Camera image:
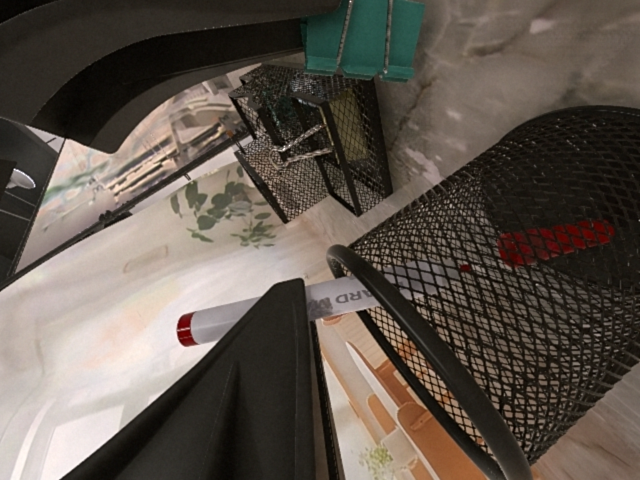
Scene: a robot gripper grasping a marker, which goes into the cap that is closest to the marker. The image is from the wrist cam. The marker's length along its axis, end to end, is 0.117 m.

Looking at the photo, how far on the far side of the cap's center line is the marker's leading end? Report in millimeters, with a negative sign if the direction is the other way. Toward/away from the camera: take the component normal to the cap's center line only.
-4.4
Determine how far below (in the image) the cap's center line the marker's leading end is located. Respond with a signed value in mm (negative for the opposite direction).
2.8
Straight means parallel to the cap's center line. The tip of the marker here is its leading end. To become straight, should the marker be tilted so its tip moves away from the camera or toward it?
It should be tilted so its tip moves toward the camera.
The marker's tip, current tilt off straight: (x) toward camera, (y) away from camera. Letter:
y
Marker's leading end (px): (472, 266)
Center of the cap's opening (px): (507, 251)
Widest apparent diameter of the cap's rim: 33 px
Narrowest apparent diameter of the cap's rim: 16 px
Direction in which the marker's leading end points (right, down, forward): [0.97, -0.23, -0.03]
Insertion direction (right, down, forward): [0.96, -0.24, -0.16]
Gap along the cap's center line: 15.8 mm
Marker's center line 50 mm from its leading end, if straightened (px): (347, 293)
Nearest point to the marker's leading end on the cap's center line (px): (465, 260)
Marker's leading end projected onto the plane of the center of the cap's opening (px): (515, 257)
